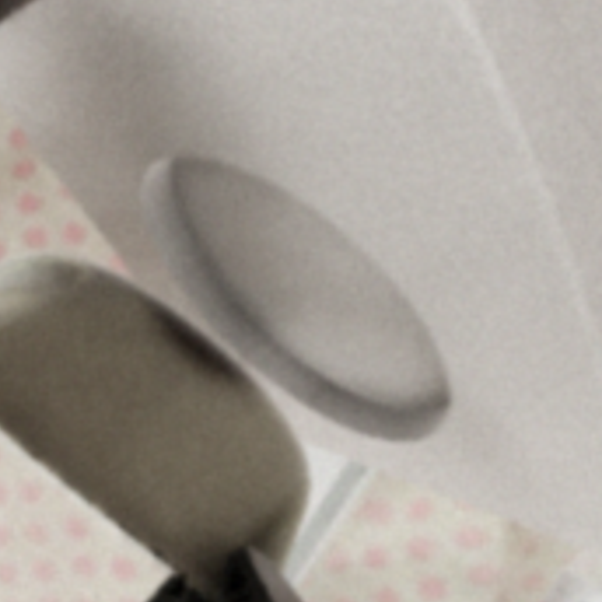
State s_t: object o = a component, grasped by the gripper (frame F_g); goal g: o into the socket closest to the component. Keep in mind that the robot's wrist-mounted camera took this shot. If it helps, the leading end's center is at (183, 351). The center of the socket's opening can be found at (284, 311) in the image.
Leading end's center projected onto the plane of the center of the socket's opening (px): (243, 288)

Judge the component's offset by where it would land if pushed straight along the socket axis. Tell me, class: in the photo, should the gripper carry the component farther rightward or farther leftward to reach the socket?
It should carry it farther rightward.

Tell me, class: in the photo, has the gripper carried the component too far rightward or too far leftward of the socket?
It has carried it too far leftward.
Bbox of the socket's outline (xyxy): [141, 155, 449, 441]
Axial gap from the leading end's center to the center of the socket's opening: 21.1 mm
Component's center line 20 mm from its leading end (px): (127, 420)

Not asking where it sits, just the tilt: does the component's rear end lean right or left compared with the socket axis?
Right

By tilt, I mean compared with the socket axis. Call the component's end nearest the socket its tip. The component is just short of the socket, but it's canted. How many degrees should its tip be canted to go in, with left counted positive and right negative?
-4°

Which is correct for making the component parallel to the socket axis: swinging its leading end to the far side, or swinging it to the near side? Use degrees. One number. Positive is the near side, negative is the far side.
-2

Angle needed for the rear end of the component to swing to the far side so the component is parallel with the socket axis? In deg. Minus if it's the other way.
-2
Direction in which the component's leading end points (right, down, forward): [0.61, -0.75, 0.26]
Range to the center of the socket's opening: 17.5 cm

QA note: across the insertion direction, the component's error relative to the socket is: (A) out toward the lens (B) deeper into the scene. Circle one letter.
B
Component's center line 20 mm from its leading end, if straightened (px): (122, 415)
